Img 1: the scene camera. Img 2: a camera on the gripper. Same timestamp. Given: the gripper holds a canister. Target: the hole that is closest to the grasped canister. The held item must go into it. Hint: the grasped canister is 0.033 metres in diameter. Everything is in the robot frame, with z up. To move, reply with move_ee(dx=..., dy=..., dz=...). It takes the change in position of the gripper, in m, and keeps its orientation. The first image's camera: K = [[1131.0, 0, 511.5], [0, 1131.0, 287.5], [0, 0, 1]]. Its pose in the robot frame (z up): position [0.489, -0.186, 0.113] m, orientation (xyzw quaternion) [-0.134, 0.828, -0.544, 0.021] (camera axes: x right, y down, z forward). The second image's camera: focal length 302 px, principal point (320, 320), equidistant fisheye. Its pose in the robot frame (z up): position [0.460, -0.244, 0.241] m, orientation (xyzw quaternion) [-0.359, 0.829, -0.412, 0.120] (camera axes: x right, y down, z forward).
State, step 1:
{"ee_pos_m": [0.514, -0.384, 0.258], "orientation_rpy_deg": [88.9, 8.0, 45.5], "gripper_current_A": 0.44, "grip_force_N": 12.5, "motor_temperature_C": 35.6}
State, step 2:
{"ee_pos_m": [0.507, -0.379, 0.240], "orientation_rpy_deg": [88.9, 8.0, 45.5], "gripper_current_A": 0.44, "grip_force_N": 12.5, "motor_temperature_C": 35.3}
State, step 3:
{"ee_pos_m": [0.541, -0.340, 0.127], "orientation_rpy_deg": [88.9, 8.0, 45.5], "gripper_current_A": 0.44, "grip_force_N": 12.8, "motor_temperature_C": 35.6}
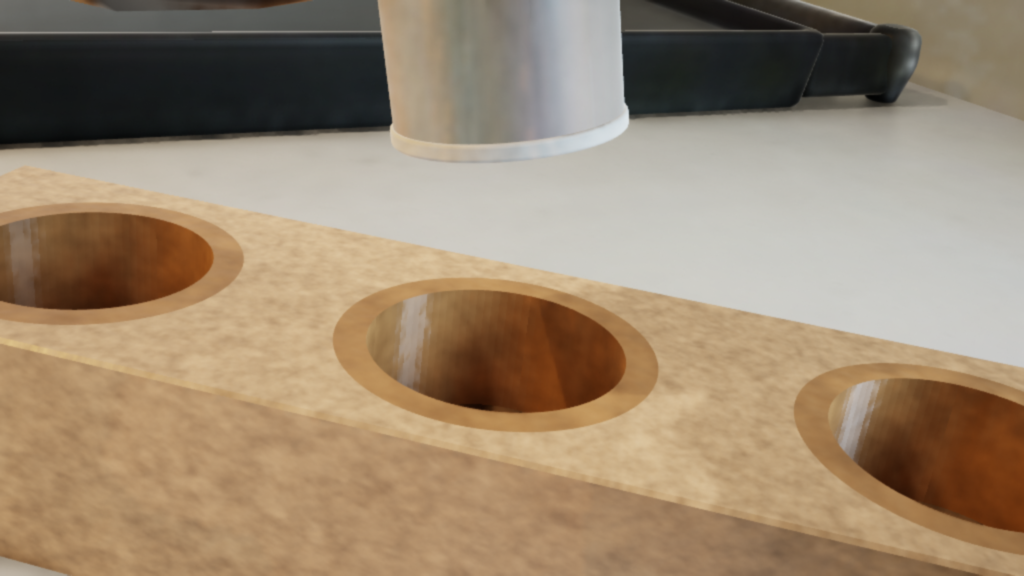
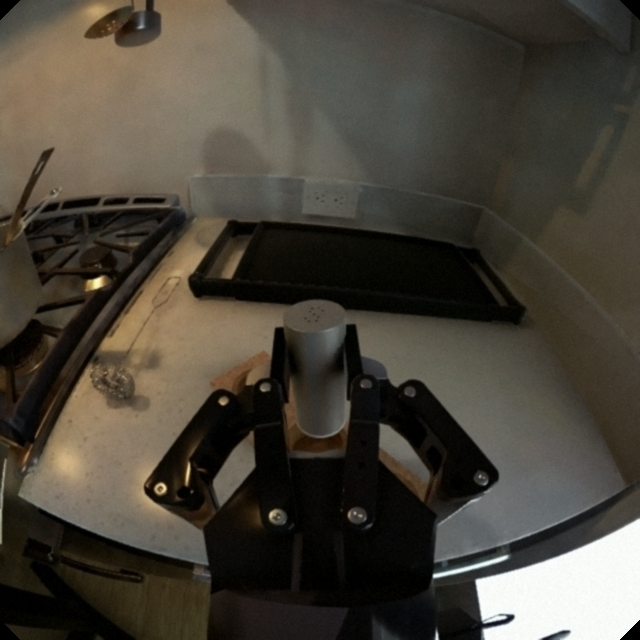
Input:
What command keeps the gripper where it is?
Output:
move_ee(dx=0.000, dy=0.000, dz=0.000)
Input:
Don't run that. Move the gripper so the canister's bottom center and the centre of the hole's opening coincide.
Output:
move_ee(dx=-0.002, dy=0.001, dz=-0.032)
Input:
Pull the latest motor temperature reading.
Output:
35.6 C
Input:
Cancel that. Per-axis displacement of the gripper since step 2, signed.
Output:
[0.034, 0.039, -0.113]
